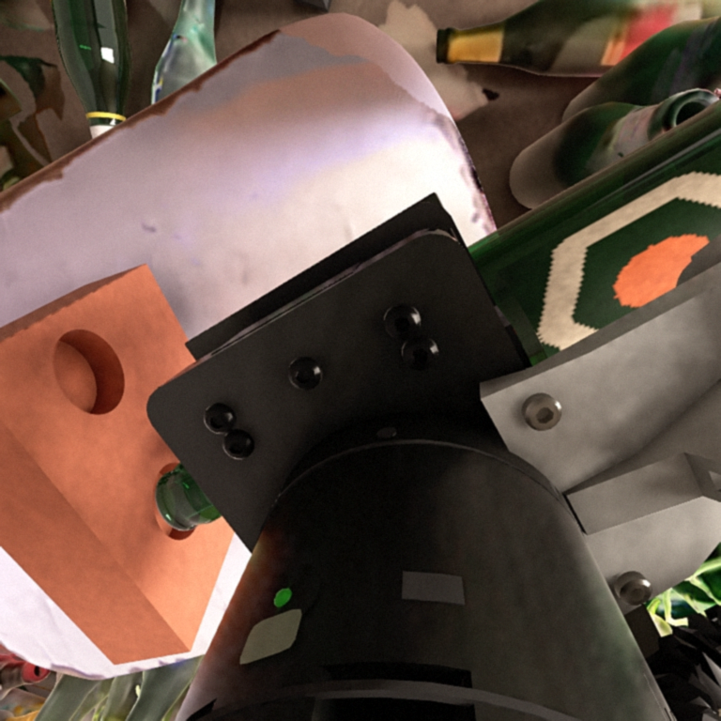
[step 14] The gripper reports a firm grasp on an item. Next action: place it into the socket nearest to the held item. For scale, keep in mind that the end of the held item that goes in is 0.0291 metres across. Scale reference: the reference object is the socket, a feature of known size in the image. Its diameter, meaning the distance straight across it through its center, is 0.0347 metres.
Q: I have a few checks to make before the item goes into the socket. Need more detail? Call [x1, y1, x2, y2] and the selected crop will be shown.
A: [70, 420, 240, 590]
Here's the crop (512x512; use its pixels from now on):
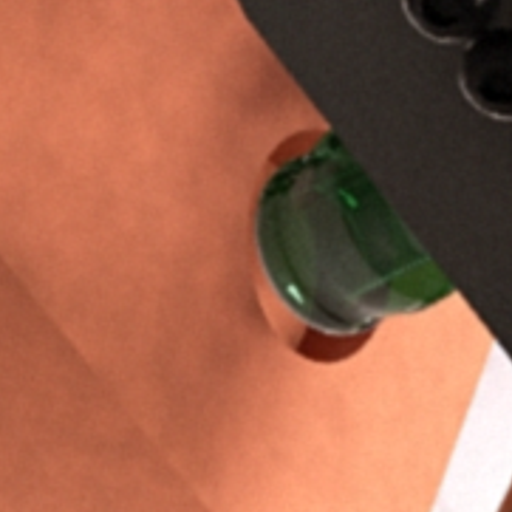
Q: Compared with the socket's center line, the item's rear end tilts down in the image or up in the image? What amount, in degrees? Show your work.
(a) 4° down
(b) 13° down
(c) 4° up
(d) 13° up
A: Leading end at [317, 250]
10 mm back along its center line: [374, 220]
If it were straight, that would be at [378, 235]
The difference has a component of 16.4 px up in the image
At about 7.18 px/mm, that's 16.4 / 7.18 = 2.3 mm
Its rear end leans asin(2.3 / 10) = 13° that way, so its leading end points down in the image
=> d
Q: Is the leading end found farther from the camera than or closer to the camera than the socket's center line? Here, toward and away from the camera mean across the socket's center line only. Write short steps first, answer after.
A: Leading end at [317, 250], socket at [325, 242]
Gap along the axis ≈ 5.5 mm
Pushed straight in, it lands at [284, 258]
Its miss has a component of 43.7 px closer to the camera
Scale that way ≈ 4.38 px/mm
Offset = 43.7 / 4.38 = 10.0 mm
=> closer
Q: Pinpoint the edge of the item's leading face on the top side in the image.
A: [287, 166]
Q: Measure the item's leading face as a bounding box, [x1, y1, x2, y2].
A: [249, 166, 379, 338]
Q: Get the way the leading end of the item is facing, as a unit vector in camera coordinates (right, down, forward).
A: [-0.86, 0.48, 0.14]
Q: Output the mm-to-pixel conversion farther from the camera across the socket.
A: 4.2
